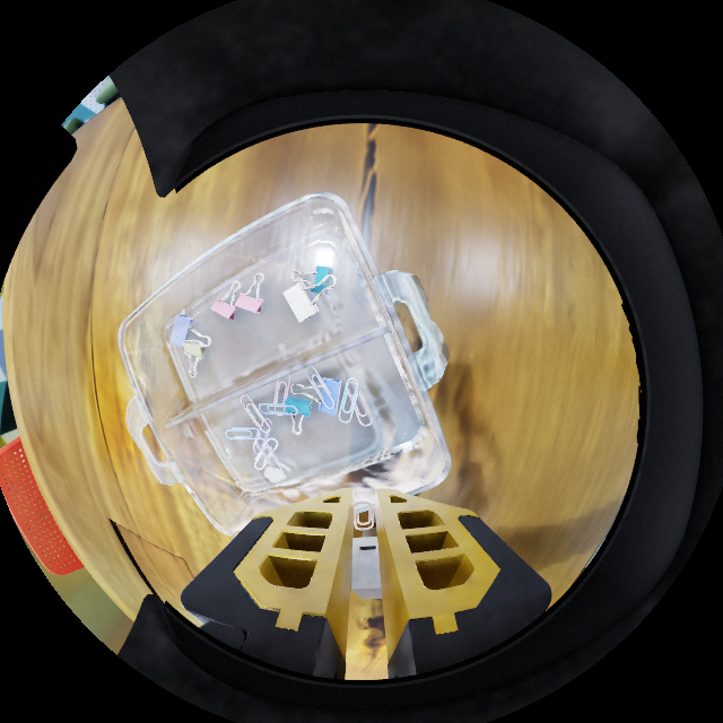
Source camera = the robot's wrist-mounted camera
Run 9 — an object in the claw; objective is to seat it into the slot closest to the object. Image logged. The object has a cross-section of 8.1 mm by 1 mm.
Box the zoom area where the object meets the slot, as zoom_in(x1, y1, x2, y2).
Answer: zoom_in(310, 460, 430, 580)
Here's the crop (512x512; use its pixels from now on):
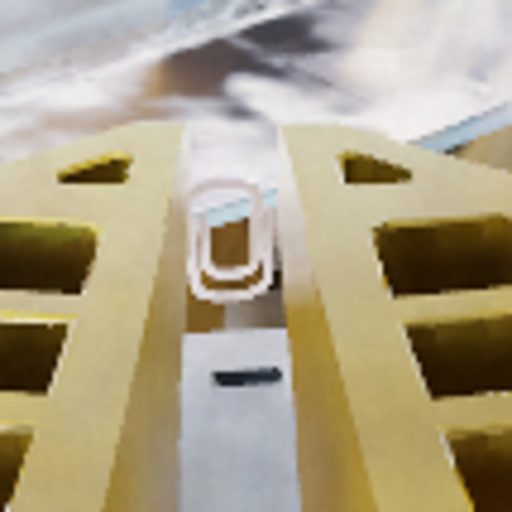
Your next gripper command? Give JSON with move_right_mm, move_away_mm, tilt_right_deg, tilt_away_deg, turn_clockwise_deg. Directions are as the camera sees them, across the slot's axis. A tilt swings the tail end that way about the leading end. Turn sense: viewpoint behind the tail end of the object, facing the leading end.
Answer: {"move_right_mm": -1.8, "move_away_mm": 3.3, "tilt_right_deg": -6, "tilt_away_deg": 6, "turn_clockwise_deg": 6}
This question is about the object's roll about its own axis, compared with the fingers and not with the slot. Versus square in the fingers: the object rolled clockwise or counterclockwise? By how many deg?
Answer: counterclockwise, 5.7°
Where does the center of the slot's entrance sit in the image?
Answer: (245, 377)
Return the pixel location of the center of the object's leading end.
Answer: (232, 297)
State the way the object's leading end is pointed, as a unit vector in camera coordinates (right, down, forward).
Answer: [0.02, 0.83, 0.55]
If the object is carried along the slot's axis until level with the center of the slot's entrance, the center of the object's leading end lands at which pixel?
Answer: (267, 394)
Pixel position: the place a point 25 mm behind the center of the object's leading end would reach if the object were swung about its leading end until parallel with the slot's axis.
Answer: (192, 184)
